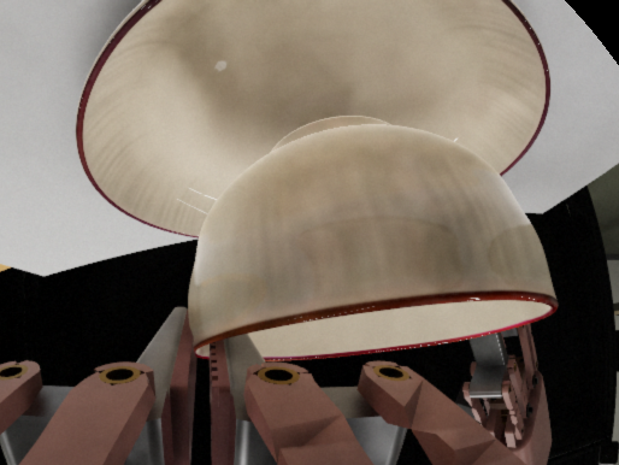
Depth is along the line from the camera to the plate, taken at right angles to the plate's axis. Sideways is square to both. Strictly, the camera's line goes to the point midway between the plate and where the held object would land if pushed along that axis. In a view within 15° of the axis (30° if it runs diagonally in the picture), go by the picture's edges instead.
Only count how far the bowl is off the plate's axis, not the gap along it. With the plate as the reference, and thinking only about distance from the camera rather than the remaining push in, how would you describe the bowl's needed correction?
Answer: Further from the camera
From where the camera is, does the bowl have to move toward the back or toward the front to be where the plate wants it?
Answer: back
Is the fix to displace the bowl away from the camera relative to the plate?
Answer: Yes
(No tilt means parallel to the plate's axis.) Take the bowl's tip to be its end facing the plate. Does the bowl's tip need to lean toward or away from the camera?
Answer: It needs to lean toward the camera.
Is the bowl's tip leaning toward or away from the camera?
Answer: It's leaning away from the camera.
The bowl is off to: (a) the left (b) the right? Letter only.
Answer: b
